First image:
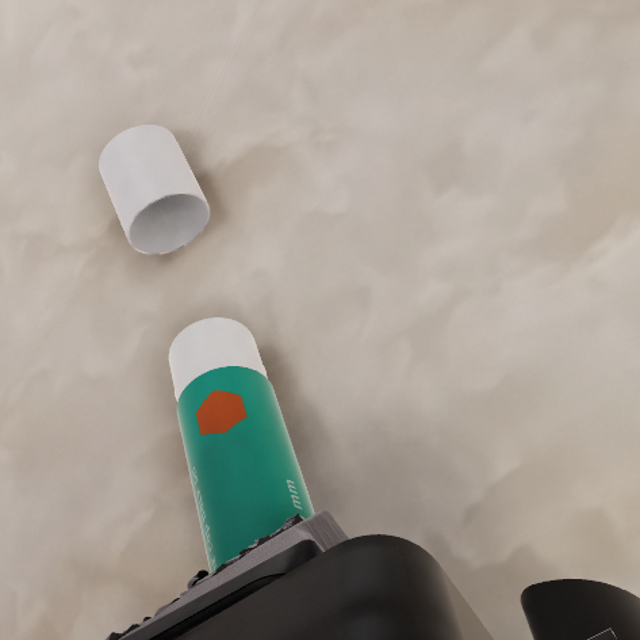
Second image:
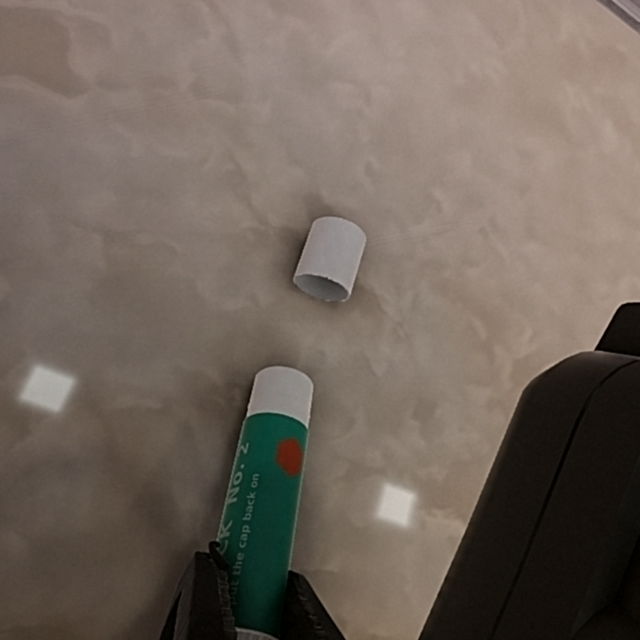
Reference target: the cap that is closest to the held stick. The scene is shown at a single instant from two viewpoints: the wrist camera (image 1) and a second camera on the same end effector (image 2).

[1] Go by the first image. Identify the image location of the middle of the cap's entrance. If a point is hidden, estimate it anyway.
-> [168, 224]
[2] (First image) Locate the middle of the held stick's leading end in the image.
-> [211, 351]
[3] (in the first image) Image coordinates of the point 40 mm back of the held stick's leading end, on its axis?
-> [251, 497]
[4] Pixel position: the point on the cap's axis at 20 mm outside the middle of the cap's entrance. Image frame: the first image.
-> [200, 293]
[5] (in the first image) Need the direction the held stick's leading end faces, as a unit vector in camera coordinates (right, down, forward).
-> [-0.15, -0.66, 0.74]
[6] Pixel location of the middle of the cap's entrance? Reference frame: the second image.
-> [321, 288]
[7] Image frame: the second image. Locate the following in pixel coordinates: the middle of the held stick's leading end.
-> [284, 382]
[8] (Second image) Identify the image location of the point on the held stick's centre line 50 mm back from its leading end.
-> [253, 550]
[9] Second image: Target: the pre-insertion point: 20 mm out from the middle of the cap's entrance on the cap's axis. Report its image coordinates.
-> [303, 343]
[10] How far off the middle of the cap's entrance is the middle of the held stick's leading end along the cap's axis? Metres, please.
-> 0.034 m
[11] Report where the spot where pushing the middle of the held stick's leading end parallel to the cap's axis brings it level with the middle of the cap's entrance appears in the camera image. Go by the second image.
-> [316, 283]
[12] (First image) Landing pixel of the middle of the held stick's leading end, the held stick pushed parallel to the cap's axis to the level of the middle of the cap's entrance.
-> [156, 227]
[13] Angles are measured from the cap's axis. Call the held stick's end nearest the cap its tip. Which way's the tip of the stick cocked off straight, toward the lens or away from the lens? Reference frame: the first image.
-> Away
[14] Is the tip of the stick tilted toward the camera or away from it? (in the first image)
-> away
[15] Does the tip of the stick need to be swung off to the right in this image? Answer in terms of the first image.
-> No.
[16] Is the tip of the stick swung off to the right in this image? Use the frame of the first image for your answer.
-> Yes.
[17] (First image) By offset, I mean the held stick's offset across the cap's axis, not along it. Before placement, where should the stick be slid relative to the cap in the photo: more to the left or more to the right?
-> It should be slid more to the right.
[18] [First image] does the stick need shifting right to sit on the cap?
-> yes
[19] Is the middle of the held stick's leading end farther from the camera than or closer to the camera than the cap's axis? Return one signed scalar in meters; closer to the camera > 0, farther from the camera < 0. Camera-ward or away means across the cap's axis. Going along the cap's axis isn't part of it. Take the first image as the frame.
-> 0.001
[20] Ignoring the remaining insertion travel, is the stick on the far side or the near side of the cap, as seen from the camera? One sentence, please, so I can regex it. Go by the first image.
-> It is on the near side.
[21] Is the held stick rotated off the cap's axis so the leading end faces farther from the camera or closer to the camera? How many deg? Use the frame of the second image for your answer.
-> Farther, 20 deg
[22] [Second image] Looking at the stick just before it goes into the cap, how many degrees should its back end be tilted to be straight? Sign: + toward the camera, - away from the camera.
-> -20°
